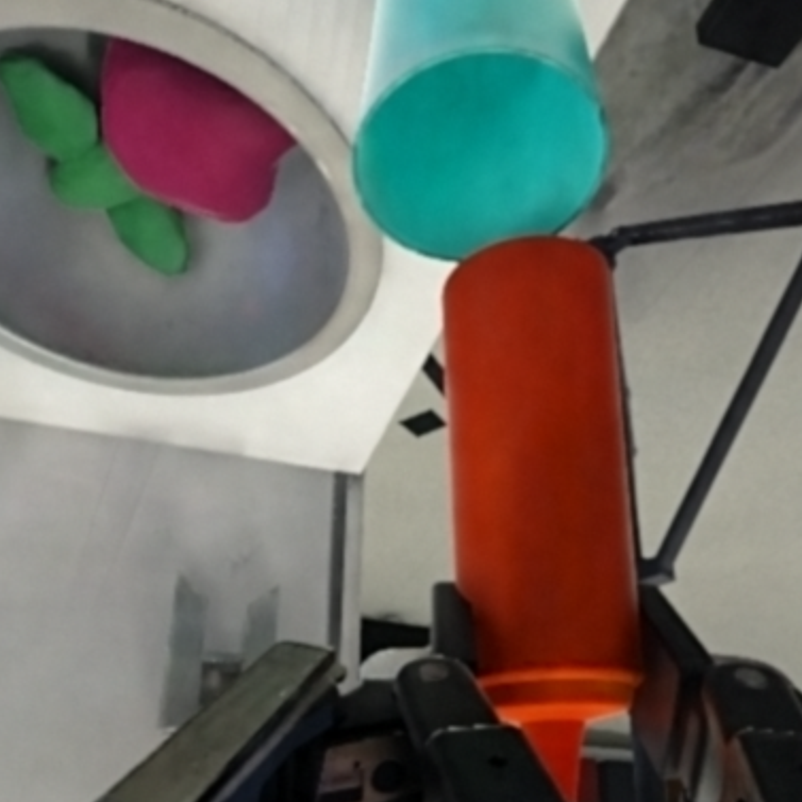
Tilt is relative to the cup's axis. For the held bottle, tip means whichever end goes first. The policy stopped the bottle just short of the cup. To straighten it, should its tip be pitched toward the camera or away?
Its tip should be pitched away from the camera.
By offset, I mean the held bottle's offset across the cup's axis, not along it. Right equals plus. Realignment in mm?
-8.4 mm
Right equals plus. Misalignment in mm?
8.4 mm
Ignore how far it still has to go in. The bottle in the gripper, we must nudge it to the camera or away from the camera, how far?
To the camera, 25.6 mm.
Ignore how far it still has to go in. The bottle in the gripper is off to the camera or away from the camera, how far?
Away from the camera, 25.6 mm.
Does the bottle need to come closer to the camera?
Yes.
